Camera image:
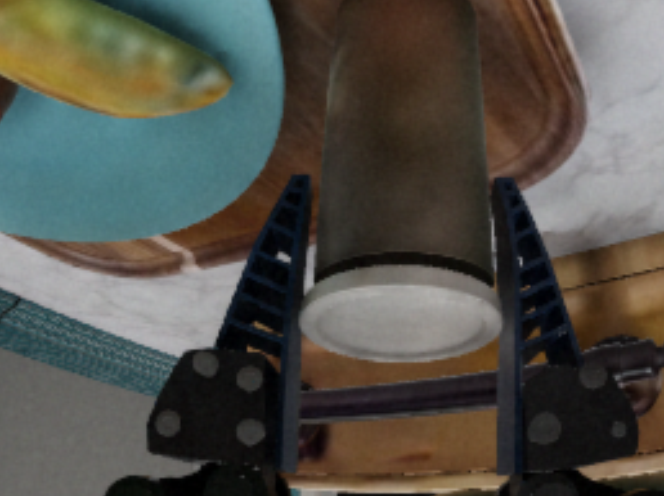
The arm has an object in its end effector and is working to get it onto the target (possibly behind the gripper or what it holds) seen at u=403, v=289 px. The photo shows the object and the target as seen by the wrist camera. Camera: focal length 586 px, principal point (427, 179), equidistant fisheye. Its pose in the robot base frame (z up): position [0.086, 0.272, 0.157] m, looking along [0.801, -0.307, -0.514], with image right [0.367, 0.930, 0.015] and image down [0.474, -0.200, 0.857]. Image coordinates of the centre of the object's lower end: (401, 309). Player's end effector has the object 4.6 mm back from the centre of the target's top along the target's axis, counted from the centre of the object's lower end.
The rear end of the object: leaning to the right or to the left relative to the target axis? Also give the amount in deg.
Left, 0.5°
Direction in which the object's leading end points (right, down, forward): [-0.01, -0.81, 0.59]
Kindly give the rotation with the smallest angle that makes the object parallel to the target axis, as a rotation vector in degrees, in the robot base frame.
[2, 5, 0]
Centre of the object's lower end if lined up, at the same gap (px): (403, 309)
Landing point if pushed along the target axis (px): (401, 289)
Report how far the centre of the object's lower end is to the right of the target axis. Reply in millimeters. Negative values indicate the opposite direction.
-1
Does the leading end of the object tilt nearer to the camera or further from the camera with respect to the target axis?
Further
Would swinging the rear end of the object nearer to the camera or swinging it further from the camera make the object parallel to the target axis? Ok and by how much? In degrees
Further, 5.2°
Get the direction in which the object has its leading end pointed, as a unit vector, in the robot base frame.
[0.09, -0.03, -1.00]
